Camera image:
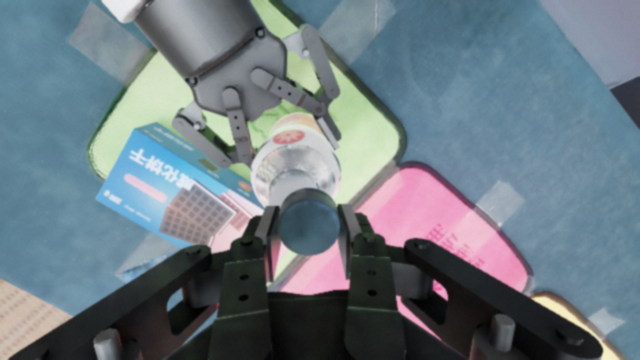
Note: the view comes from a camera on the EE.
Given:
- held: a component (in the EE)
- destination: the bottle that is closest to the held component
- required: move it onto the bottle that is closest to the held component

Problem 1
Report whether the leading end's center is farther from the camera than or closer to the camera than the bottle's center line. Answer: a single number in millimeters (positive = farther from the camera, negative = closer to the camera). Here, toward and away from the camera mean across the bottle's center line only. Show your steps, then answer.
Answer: Leading end at [308, 215], bottle at [292, 206]
Gap along the axis ≈ 4.2 mm
Pushed straight on, it lands at [308, 211]
Its miss has a component of 5.2 px farther from the camera
Scale that way ≈ 1.67 px/mm
Offset = 5.2 / 1.67 = 3.1 mm
=> +3.1

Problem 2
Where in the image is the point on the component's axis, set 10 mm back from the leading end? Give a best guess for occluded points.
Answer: [308, 222]

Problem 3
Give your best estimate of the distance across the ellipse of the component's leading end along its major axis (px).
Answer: 58

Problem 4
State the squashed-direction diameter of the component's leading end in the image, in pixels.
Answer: 54

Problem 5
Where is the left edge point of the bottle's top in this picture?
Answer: [268, 205]

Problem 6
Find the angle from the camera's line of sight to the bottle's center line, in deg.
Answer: 22

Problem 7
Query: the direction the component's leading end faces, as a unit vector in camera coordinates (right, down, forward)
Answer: [-0.04, -0.29, 0.95]

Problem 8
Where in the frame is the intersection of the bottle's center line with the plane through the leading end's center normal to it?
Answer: [292, 209]
